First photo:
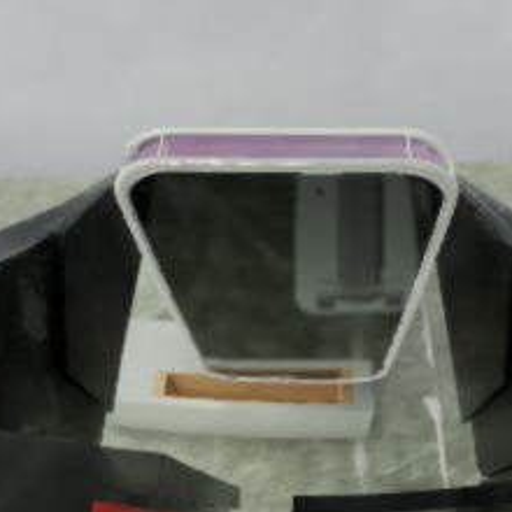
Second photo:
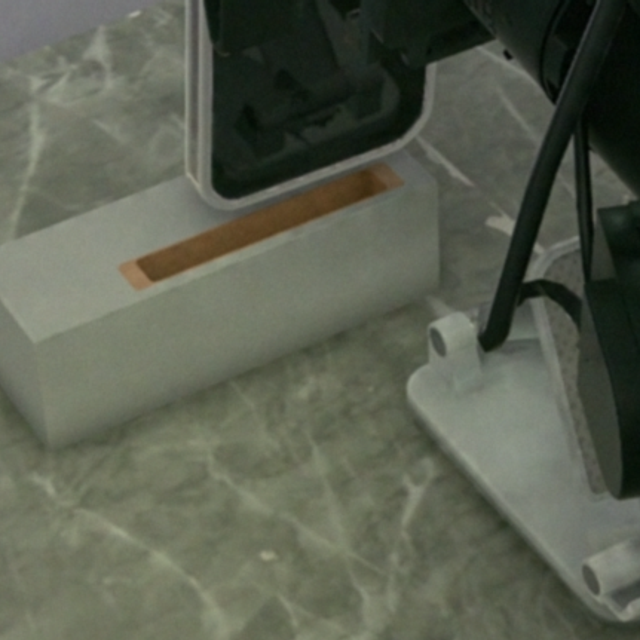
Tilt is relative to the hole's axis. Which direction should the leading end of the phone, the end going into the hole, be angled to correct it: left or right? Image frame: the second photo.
right
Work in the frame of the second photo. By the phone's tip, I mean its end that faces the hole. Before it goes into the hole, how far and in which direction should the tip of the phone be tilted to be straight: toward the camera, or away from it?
4° toward the camera
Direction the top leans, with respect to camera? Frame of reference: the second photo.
Toward the camera.
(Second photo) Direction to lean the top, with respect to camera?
Away from the camera.
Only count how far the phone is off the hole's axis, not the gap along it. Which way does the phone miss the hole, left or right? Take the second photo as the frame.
right
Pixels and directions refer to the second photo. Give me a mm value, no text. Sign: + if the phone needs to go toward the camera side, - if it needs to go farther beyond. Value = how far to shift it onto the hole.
13.2
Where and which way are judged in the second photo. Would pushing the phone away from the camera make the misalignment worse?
Yes
